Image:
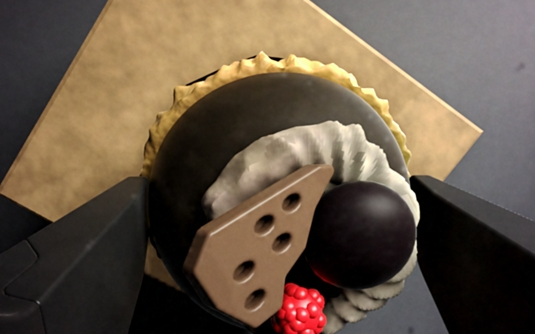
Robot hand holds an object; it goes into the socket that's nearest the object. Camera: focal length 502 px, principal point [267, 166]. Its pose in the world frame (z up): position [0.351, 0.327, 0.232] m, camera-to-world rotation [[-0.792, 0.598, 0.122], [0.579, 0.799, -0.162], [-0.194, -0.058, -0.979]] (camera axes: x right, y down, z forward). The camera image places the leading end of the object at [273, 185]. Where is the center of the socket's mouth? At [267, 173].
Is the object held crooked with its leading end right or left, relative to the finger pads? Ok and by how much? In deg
Left, 1°
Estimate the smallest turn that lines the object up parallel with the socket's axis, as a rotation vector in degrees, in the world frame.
[4, -2, 1]
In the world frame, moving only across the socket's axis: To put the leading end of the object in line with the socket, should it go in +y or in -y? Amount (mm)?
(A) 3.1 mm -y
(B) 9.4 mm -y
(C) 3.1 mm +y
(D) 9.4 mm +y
C
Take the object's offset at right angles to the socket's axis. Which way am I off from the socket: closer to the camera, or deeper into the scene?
Closer to the camera.
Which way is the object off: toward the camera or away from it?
Toward the camera, 4.1 mm.
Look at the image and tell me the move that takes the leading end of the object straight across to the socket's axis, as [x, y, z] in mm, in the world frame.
[2.3, 3.1, -1.5]
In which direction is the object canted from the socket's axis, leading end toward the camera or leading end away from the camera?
Toward
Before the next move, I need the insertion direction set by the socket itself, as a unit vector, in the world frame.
[0.00, -0.44, -0.90]
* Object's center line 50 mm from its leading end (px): [308, 317]
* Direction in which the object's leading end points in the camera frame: [-0.09, -0.37, 0.93]
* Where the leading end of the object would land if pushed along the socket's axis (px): [266, 159]
